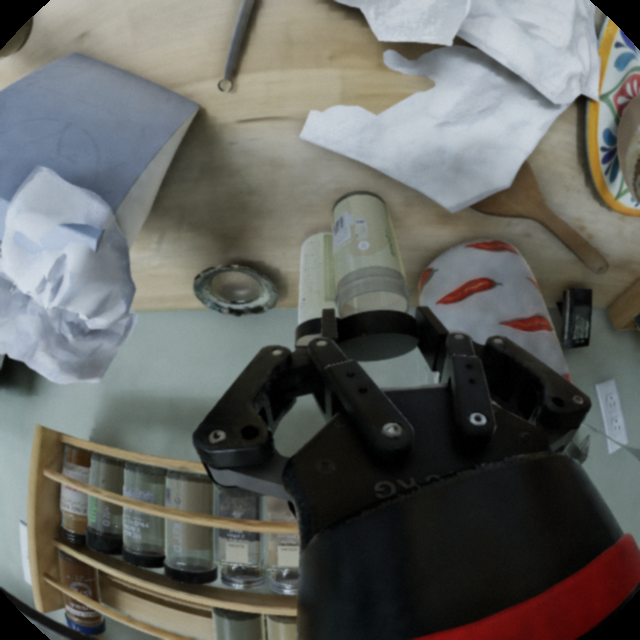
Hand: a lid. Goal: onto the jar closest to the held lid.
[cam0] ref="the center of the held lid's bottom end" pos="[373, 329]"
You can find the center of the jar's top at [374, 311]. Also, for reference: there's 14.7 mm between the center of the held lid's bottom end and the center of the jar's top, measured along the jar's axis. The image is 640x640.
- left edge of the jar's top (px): [338, 315]
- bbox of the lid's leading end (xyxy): [330, 309, 416, 344]
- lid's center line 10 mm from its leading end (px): [375, 344]
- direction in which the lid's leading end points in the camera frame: [-0.03, -0.91, 0.42]
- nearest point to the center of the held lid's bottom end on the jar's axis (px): [377, 331]
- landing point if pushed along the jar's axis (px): [371, 308]
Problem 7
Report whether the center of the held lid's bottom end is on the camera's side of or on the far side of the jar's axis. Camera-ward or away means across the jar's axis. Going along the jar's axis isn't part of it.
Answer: camera's side
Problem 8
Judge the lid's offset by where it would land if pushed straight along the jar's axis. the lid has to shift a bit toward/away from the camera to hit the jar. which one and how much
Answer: away, 4.0 mm
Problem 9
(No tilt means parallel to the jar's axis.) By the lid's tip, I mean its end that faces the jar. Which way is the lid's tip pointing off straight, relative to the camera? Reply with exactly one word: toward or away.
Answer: toward
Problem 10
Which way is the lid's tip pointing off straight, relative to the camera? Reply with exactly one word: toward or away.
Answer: toward
